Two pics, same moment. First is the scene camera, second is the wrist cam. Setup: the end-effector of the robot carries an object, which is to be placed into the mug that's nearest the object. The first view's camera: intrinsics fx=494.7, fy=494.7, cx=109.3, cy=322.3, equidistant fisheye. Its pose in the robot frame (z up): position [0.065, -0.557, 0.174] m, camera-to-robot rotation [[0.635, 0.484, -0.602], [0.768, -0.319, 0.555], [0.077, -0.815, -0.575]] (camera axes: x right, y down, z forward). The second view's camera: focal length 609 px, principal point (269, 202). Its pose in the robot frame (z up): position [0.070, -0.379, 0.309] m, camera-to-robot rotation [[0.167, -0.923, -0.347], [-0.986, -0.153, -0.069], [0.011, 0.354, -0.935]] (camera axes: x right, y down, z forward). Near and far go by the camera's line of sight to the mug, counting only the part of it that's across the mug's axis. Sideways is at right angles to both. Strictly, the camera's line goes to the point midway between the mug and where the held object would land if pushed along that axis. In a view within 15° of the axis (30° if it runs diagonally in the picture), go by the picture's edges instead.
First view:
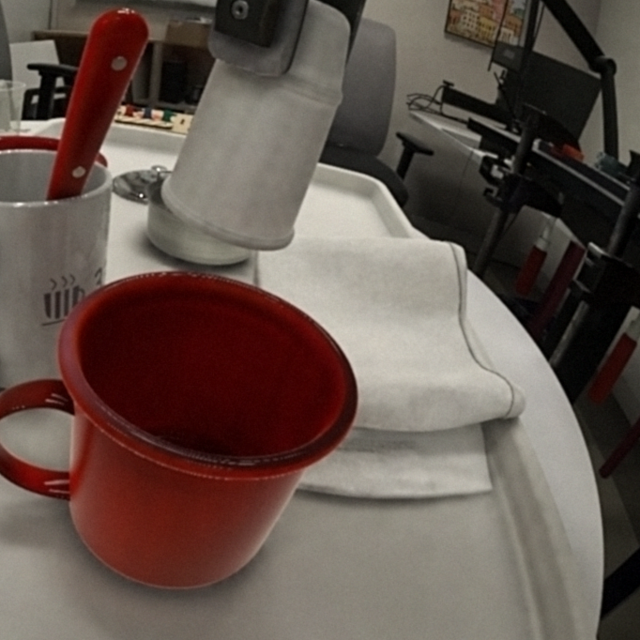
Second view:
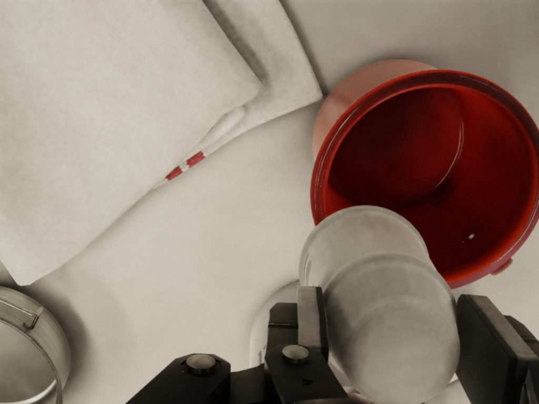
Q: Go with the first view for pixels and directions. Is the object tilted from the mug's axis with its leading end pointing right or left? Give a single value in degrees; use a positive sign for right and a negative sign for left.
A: -9.7
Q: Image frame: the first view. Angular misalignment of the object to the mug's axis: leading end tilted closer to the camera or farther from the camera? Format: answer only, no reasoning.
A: farther
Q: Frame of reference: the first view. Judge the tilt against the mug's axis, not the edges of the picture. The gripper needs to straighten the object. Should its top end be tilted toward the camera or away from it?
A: away
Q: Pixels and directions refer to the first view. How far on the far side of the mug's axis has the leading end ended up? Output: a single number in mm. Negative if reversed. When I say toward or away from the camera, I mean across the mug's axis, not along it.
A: 34
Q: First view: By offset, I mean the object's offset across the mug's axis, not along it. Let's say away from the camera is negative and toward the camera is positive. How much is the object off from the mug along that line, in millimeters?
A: -34 mm
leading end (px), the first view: (227, 212)
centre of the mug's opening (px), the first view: (215, 346)
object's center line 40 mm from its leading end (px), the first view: (271, 98)
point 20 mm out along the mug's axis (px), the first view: (229, 289)
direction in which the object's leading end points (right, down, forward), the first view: [-0.22, 0.74, 0.63]
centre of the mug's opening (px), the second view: (428, 190)
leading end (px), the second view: (363, 268)
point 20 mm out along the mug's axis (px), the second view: (442, 209)
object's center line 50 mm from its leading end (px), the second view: (387, 323)
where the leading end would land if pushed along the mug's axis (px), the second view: (352, 234)
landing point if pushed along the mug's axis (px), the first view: (212, 288)
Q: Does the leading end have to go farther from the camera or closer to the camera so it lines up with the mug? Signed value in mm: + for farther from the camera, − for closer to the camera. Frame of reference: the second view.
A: -2
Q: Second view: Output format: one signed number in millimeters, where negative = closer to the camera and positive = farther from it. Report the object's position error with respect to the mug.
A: 2
